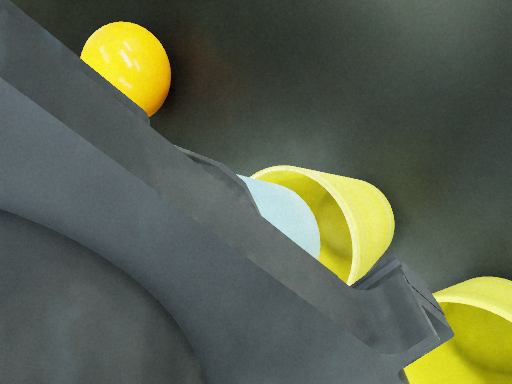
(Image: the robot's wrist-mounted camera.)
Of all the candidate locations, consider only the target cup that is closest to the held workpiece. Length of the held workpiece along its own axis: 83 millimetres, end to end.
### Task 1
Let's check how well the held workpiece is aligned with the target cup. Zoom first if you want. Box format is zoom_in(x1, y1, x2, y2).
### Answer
zoom_in(100, 80, 390, 370)
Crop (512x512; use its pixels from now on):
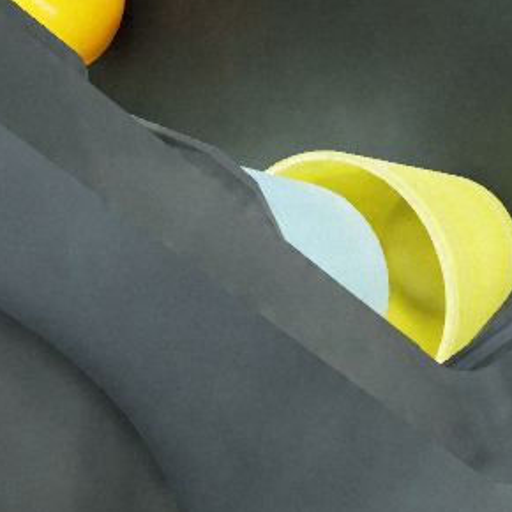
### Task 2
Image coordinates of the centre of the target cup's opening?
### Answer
(325, 289)
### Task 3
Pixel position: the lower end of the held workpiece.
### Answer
(300, 280)
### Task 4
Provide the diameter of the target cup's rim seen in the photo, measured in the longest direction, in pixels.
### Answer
262 px
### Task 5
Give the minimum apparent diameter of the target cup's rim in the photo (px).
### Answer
211 px
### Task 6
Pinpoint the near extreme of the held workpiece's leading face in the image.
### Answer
(386, 253)
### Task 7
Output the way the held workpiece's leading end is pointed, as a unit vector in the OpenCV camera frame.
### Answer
[0.53, -0.05, 0.85]
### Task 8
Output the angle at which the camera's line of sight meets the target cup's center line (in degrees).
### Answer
35 degrees
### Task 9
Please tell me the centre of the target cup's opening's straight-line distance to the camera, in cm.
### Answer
22.4 cm
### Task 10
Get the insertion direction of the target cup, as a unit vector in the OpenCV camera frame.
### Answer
[0.59, -0.08, 0.80]
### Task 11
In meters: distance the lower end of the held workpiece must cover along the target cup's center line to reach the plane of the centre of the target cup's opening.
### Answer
0.0053 m
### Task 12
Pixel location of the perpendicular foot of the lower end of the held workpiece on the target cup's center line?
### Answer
(314, 293)
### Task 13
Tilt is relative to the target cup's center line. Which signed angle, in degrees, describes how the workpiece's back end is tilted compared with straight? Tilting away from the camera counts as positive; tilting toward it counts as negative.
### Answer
-5°
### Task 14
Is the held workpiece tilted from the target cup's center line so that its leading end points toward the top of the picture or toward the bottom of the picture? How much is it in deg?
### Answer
Down, 1 degree
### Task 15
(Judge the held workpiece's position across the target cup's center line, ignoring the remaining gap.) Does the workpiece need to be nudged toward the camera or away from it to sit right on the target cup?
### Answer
Toward it
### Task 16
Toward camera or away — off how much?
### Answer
3.3 mm away from the camera.
